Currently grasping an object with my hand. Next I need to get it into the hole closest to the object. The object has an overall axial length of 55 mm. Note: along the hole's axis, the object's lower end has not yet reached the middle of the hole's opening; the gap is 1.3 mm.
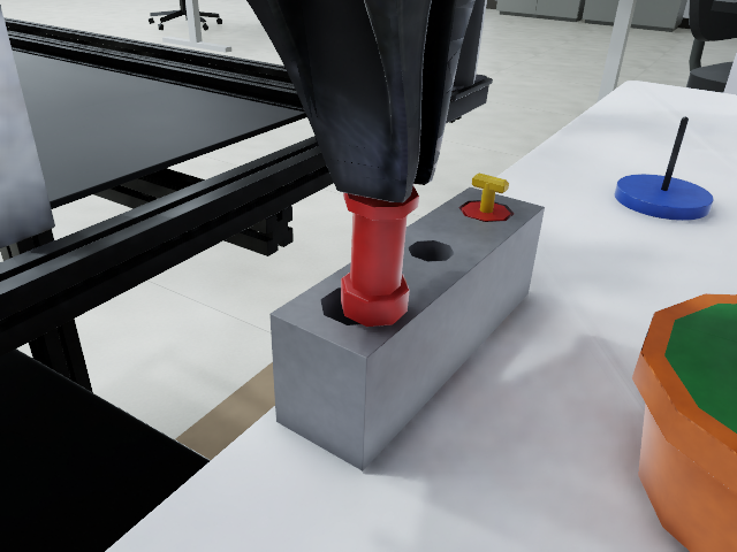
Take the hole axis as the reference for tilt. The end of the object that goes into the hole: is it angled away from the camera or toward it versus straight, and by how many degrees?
Away from the camera, 5°

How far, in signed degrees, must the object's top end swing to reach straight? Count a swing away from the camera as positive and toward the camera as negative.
+5°

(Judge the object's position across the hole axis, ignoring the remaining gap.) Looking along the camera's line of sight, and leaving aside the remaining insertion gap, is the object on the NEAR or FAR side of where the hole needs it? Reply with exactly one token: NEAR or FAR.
NEAR

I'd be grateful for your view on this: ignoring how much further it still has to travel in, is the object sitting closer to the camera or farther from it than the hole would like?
closer

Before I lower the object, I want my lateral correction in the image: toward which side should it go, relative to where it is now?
The left.

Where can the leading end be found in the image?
(373,308)

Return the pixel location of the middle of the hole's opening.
(356,304)

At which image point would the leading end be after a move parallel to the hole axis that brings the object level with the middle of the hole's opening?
(373,311)

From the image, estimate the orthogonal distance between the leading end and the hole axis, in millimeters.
6.4
